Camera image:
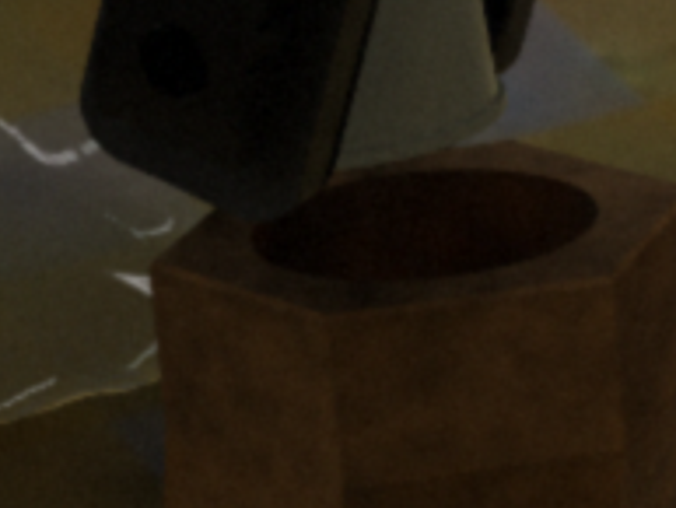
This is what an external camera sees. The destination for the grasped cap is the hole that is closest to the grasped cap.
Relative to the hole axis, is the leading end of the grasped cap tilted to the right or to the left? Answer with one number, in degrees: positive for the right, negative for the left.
1
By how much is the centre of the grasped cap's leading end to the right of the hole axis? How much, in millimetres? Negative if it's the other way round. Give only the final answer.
-7.4
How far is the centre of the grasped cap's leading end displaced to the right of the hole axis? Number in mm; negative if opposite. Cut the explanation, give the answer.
-7.4
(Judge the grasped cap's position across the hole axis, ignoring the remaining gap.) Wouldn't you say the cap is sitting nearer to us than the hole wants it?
Yes
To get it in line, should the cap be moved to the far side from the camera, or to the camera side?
To the far side from the camera, 15.5 mm.
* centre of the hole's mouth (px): (424, 223)
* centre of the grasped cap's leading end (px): (332, 120)
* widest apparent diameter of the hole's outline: 348 px
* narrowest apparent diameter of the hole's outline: 107 px
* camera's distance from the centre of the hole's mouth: 48.8 cm
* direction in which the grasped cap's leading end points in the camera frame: [0.09, 0.94, 0.33]
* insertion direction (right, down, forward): [0.07, 0.94, 0.34]
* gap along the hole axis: 15.4 mm
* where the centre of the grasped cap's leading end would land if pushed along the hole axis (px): (348, 283)
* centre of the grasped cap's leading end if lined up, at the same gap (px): (409, 64)
